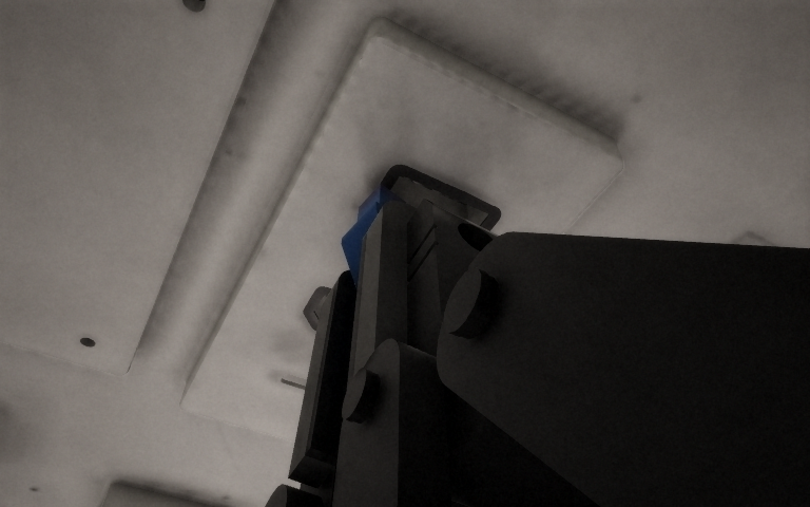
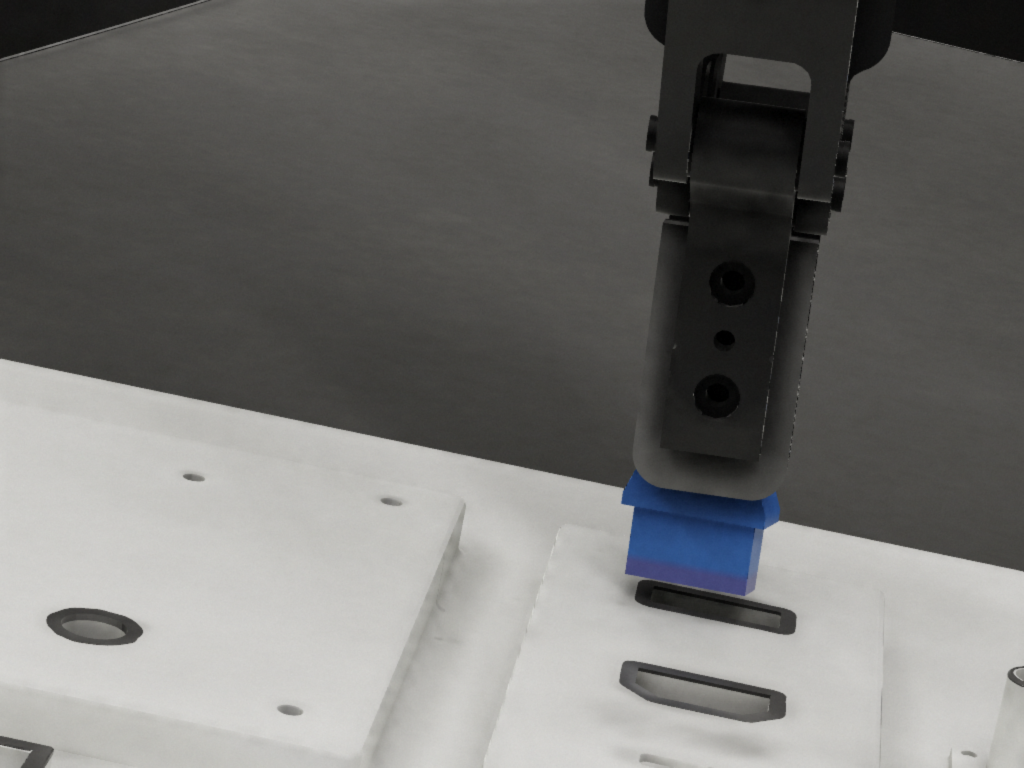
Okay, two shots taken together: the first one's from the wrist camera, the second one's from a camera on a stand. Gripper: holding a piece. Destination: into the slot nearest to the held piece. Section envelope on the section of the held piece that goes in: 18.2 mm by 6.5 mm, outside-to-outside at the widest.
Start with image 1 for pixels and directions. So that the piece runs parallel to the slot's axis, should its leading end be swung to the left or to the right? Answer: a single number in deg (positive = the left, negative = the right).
-1
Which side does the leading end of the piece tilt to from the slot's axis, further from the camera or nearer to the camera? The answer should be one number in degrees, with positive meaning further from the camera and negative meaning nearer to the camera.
9
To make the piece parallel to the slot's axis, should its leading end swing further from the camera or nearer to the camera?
Nearer
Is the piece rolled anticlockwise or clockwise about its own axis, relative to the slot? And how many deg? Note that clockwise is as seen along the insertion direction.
Clockwise, 11°
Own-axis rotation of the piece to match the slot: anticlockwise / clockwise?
Anticlockwise
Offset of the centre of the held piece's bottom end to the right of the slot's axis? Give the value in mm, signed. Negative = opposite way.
-5.3
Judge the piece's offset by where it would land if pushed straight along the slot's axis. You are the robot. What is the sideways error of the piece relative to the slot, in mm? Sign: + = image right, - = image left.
-5.3 mm
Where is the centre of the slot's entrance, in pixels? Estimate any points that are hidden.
(436, 208)
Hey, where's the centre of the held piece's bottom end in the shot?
(408, 223)
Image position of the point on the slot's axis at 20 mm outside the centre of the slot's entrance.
(438, 284)
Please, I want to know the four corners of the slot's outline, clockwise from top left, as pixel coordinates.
(400, 174), (490, 214), (469, 240), (381, 202)
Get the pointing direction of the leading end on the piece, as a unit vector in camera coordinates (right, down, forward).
[0.00, -0.56, 0.83]
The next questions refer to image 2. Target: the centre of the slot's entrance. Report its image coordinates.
(716, 606)
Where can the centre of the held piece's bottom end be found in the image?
(689, 581)
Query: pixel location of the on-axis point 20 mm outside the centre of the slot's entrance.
(743, 479)
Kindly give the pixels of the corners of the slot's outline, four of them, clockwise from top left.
(653, 585), (782, 612), (780, 628), (649, 601)
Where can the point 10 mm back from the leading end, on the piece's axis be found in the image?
(699, 514)
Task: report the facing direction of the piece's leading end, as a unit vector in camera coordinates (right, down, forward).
[-0.13, 0.98, 0.13]
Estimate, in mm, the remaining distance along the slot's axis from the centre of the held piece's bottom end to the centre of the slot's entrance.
3.9 mm
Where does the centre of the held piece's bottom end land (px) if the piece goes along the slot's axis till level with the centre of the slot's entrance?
(684, 606)
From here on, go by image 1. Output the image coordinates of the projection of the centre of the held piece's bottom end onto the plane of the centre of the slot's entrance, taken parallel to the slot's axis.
(408, 209)
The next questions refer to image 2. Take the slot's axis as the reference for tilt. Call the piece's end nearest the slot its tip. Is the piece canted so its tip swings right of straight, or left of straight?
Right
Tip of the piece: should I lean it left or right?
Left.
